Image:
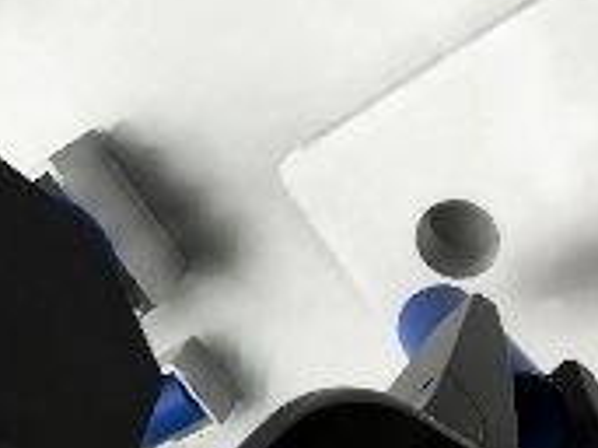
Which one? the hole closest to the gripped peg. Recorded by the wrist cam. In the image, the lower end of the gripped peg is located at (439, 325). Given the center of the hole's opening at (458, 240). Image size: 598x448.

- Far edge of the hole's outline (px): (445, 276)
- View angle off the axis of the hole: 25 degrees
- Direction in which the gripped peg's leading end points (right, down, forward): [-0.29, -0.09, 0.95]
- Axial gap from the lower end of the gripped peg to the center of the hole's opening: 18 mm
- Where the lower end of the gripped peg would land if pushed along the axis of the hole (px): (453, 283)
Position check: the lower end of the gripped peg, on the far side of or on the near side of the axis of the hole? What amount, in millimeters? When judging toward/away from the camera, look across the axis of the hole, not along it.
9 mm to the far side
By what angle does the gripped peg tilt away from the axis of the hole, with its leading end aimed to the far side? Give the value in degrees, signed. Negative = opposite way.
17
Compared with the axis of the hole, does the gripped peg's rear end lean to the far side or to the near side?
Near side
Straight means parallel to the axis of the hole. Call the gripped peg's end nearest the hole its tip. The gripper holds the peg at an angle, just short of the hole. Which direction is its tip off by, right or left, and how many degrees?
Left, 17 degrees
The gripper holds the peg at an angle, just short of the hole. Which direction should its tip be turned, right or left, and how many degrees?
Right, 17 degrees
